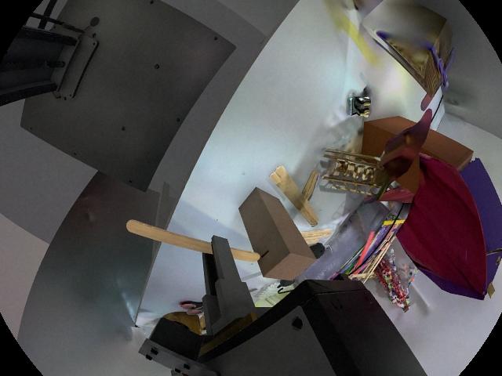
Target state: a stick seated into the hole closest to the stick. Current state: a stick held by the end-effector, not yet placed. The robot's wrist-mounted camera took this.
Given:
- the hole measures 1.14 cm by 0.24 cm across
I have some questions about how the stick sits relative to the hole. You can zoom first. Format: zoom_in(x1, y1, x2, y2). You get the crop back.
zoom_in(210, 200, 310, 300)
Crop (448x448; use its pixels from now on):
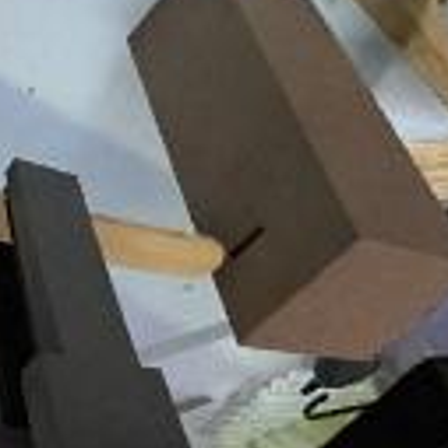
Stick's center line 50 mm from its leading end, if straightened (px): (22, 211)
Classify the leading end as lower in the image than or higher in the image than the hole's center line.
Lower
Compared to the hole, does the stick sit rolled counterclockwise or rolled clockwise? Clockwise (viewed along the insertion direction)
Counterclockwise
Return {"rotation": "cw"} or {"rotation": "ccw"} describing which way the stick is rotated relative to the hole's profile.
{"rotation": "ccw"}
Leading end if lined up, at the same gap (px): (237, 240)
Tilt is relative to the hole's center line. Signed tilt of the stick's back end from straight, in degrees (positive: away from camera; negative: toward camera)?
+3°
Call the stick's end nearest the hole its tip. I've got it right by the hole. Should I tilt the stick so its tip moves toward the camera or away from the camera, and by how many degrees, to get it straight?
Tip away from the camera, 3°
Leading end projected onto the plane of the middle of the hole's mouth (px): (228, 264)
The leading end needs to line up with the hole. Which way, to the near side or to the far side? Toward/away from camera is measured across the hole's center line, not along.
Near side
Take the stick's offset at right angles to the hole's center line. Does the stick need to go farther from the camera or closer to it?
Closer to the camera, by 3.9 mm.
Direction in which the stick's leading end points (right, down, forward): [0.79, 0.35, 0.50]
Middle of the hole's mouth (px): (246, 243)
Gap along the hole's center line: 2.7 mm
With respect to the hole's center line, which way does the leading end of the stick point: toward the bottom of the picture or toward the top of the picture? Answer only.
Up
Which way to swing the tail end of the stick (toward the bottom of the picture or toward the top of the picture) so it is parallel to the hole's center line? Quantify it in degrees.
Up, 3°
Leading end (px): (219, 262)
